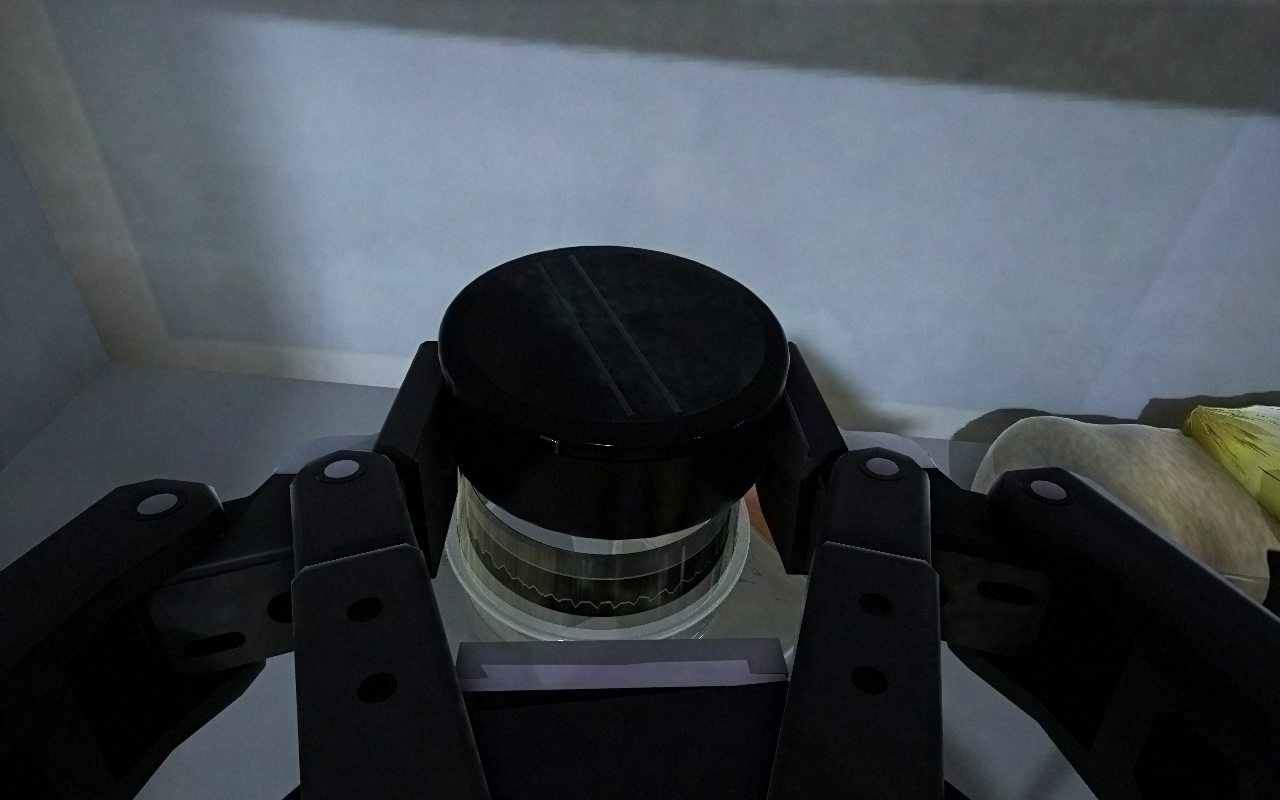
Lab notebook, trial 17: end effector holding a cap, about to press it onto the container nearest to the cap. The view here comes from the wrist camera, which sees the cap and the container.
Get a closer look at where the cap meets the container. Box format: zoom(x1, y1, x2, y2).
zoom(340, 190, 950, 800)
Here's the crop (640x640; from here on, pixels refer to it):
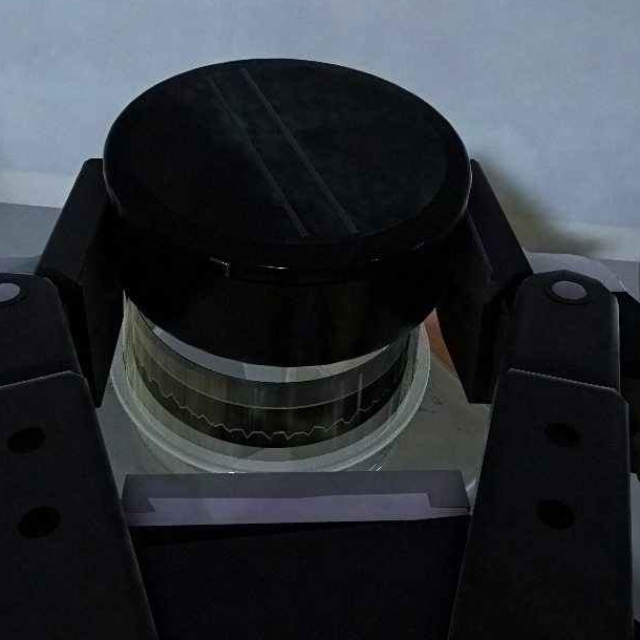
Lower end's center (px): (283, 240)
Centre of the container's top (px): (276, 271)
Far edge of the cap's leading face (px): (290, 147)
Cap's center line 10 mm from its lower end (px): (287, 192)
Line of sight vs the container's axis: 47°
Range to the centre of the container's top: 13.1 cm
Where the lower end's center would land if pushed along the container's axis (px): (282, 254)
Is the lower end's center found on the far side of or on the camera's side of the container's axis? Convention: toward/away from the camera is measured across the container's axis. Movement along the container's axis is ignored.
Far side
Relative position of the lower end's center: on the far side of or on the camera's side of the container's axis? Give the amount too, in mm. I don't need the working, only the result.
4.2 mm to the far side
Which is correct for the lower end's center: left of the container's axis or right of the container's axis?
Right
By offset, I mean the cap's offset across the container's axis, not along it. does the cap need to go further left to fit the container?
yes
